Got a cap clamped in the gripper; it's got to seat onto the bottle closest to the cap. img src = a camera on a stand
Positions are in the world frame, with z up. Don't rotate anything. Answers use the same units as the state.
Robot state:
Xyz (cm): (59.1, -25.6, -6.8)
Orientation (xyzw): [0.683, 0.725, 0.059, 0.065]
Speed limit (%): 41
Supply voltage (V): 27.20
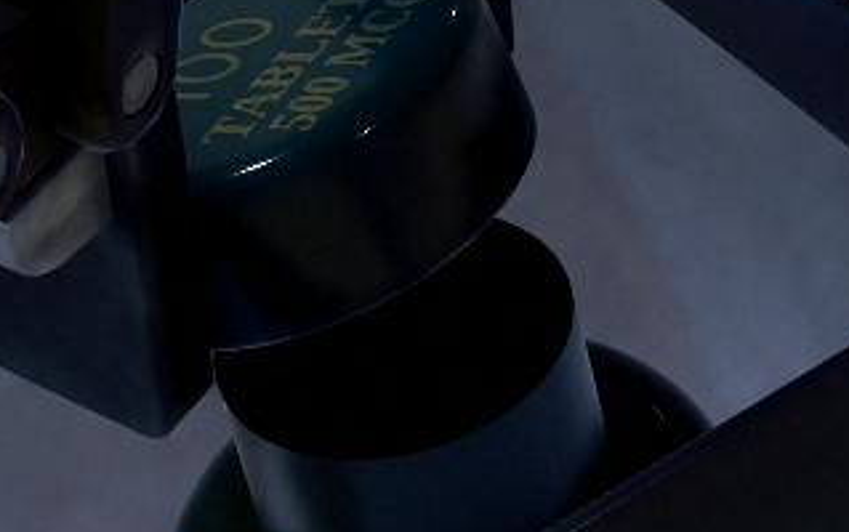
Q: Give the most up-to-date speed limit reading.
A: 41%

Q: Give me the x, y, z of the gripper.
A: (59.1, -25.6, -6.8)

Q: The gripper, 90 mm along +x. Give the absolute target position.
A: (68.1, -25.6, -6.8)

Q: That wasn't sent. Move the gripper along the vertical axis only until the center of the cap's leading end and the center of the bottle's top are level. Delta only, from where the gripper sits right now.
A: (0.0, 0.0, -0.8)
